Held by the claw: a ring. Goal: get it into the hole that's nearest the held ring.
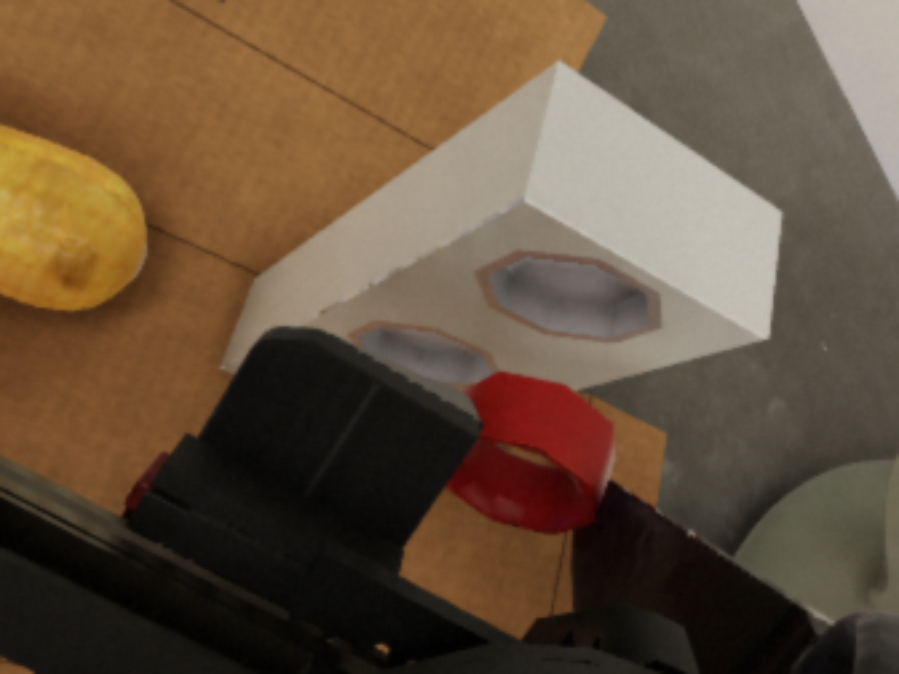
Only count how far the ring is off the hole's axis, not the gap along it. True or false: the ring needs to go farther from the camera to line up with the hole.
False
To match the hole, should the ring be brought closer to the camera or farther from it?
Closer
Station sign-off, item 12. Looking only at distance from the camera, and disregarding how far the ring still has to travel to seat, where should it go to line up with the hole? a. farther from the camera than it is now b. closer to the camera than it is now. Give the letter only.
b
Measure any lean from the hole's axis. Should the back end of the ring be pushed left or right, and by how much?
Right, 7.2°
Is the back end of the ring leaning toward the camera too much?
Yes
